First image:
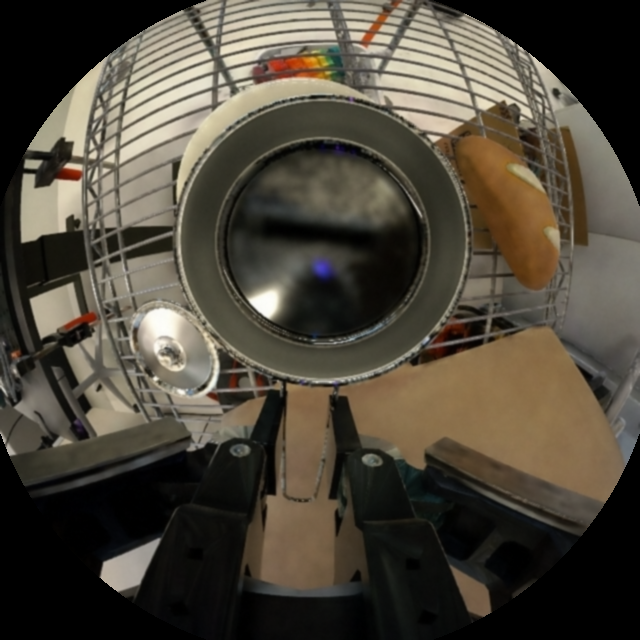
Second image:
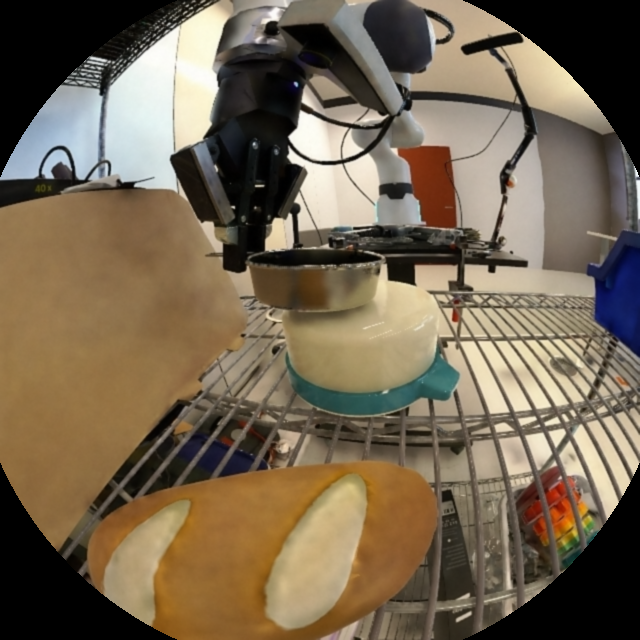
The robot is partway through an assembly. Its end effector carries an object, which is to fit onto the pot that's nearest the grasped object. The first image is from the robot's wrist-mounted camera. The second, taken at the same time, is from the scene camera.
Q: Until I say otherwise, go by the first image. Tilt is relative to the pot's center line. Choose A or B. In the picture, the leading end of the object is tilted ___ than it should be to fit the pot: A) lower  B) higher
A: A
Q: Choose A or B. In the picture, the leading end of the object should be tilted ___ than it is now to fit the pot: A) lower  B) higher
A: B
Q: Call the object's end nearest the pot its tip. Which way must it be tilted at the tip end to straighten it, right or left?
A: left
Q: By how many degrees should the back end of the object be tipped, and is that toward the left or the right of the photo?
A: 2.6°, toward the right.
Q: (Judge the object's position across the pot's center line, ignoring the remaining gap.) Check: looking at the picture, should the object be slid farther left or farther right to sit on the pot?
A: Farther left
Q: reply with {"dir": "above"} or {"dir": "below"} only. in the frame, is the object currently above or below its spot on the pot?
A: {"dir": "below"}
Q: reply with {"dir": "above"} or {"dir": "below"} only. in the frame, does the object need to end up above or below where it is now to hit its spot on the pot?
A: {"dir": "above"}
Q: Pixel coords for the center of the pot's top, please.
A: (294, 172)
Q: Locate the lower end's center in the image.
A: (323, 238)
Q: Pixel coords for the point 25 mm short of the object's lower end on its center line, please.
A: (325, 229)
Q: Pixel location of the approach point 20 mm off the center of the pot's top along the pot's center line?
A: (291, 156)
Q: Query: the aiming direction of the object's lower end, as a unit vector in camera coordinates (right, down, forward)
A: [-0.01, -0.23, 0.97]
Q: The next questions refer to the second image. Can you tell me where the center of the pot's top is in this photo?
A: (359, 297)
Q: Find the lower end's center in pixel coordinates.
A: (315, 292)
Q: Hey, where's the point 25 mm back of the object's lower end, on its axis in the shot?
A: (315, 258)
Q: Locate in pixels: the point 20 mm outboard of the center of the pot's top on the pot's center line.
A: (357, 270)
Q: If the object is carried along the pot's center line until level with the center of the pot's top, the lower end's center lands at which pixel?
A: (316, 301)
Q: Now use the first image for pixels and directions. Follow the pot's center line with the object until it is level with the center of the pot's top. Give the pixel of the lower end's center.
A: (322, 238)
